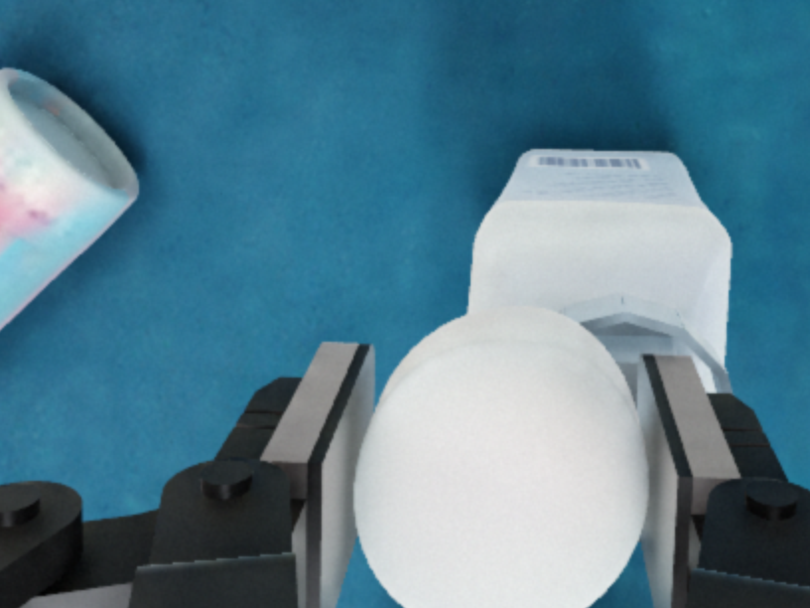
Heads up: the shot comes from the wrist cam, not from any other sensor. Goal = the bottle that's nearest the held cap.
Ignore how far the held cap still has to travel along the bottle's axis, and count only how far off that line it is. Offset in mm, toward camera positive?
1.2 mm

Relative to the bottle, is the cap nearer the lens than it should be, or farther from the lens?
Nearer

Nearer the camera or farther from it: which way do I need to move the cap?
Farther from it.

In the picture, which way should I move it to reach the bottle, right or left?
right
